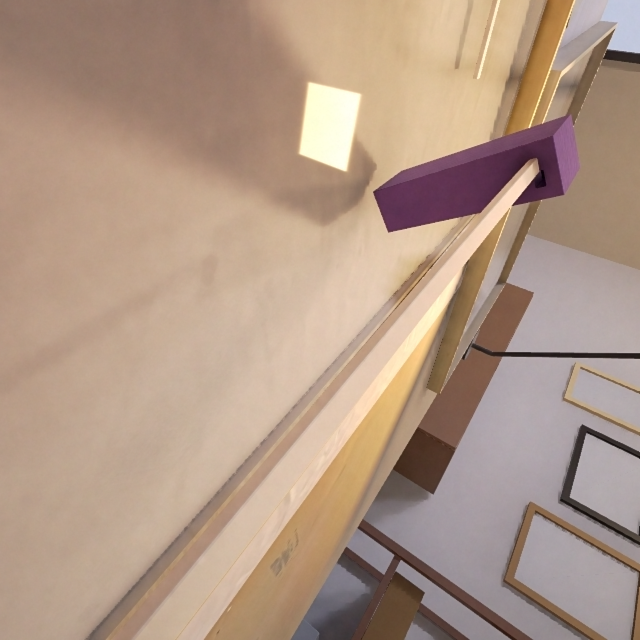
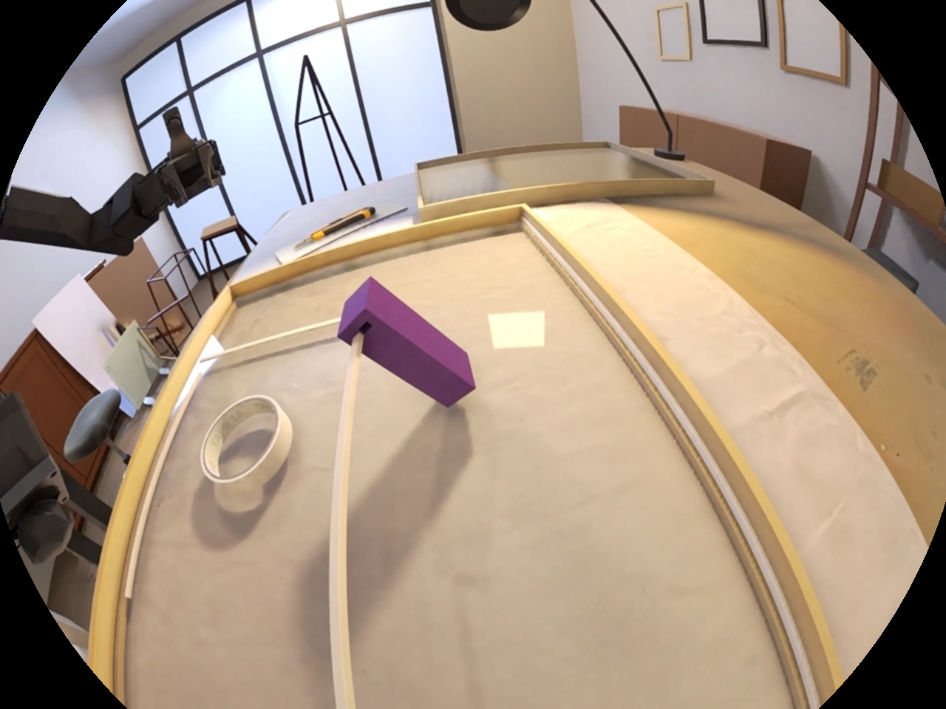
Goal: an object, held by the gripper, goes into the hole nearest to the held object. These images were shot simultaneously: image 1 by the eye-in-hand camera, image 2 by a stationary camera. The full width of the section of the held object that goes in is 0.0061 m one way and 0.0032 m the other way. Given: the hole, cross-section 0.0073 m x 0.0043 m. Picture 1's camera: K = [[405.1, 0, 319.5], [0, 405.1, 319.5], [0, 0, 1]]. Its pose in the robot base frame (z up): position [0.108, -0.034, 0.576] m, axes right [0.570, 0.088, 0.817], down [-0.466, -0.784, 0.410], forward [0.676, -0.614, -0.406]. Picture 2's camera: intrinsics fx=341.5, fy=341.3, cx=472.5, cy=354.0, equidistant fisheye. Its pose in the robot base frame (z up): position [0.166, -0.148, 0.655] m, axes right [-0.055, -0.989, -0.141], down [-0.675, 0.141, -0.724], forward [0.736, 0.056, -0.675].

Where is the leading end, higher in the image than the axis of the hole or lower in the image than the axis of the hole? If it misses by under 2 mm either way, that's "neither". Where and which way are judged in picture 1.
Higher
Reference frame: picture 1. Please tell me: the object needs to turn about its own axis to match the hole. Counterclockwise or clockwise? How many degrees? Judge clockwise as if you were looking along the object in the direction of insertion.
Counterclockwise, 1.3°
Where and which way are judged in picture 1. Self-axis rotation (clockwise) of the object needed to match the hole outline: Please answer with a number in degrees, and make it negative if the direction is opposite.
-1.3
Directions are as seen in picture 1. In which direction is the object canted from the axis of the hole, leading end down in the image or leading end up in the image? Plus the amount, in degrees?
Down, 0.7°
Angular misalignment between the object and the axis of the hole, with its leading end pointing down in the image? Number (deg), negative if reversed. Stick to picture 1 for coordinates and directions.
0.7
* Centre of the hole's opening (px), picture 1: [539, 179]
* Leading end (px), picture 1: [534, 165]
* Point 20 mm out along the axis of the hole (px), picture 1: [526, 196]
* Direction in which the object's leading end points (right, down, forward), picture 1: [0.58, -0.55, 0.61]
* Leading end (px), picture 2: [358, 337]
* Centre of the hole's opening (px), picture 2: [365, 327]
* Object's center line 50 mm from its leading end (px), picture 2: [348, 410]
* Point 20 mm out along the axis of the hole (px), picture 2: [362, 352]
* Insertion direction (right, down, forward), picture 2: [-0.17, -0.65, 0.74]
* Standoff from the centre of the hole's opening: 0.0014 m
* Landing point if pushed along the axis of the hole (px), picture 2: [358, 335]
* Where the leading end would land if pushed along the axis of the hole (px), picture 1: [534, 164]
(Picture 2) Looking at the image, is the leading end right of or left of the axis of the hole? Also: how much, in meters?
Left, 0.0030 m
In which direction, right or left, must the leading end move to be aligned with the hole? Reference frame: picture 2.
Right
